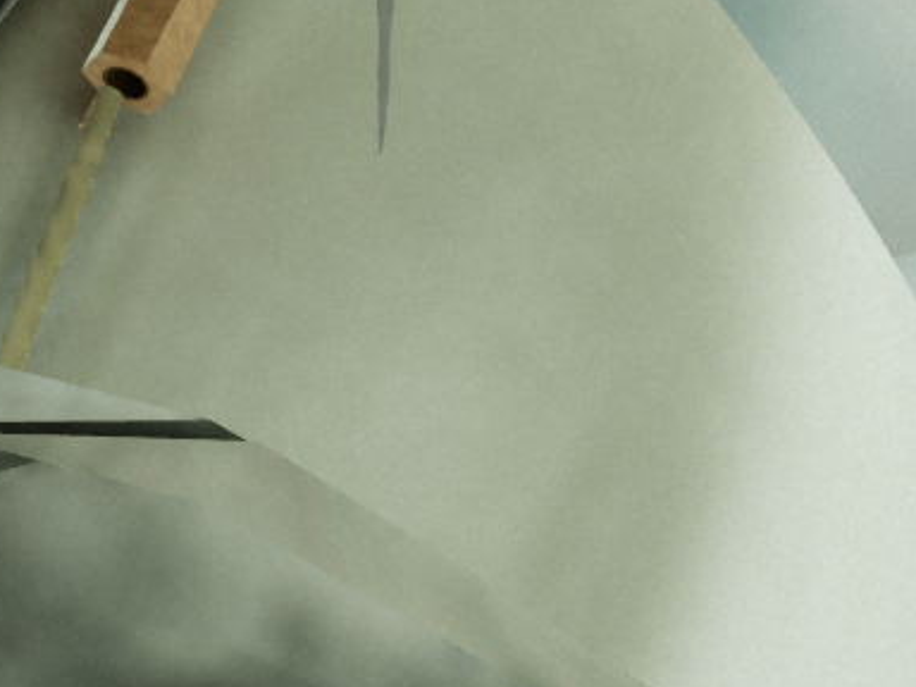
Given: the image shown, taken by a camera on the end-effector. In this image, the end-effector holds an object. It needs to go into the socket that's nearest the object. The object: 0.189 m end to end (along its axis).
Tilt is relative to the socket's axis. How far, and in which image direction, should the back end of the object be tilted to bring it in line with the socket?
5° to the left
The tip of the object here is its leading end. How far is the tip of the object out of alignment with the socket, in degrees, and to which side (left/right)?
5 degrees, left
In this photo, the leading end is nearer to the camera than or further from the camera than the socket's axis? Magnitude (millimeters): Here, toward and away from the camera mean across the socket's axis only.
Further, 1 mm
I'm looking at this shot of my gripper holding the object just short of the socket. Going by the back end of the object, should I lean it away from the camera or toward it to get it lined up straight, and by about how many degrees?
Toward the camera, 5°
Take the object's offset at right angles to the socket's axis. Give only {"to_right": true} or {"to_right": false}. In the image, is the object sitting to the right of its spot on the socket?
{"to_right": false}
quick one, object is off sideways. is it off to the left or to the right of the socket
to the left
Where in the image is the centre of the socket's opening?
(125, 83)
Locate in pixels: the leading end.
(111, 92)
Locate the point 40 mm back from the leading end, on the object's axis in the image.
(36, 291)
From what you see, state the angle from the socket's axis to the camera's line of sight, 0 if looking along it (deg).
55°
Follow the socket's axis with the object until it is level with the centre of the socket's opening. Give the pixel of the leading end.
(116, 81)
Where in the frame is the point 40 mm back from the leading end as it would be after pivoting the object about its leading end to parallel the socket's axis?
(17, 275)
